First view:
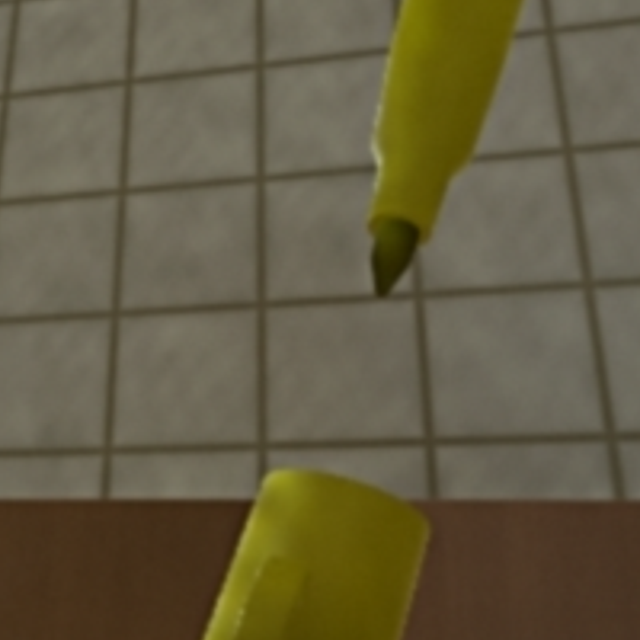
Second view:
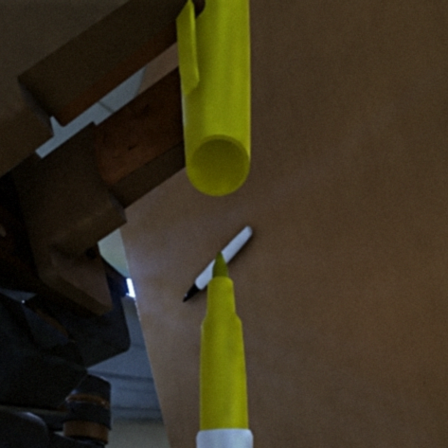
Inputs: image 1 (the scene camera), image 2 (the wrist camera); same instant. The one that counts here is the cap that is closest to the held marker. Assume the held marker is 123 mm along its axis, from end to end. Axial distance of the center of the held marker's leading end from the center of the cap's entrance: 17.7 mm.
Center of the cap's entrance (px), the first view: (344, 507)

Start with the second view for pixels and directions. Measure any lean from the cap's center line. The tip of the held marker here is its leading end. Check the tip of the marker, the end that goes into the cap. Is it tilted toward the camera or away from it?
Away from it

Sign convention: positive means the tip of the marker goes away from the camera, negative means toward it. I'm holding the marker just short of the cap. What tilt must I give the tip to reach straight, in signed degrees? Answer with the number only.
-3
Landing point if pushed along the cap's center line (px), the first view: (316, 489)
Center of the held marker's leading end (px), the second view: (219, 253)
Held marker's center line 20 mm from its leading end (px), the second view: (222, 354)
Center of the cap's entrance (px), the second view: (217, 168)
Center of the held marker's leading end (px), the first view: (381, 294)

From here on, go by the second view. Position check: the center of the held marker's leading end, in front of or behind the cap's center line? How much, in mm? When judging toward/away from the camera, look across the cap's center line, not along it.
3.2 mm in front
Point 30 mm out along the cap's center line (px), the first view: (445, 193)

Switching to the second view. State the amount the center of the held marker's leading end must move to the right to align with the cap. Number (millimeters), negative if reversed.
0.2
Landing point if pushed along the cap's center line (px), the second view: (216, 153)

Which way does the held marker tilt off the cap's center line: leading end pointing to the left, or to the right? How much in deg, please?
0 degrees

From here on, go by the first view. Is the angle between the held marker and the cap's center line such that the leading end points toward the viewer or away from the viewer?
Away

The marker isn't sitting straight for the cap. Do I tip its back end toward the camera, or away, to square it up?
Away
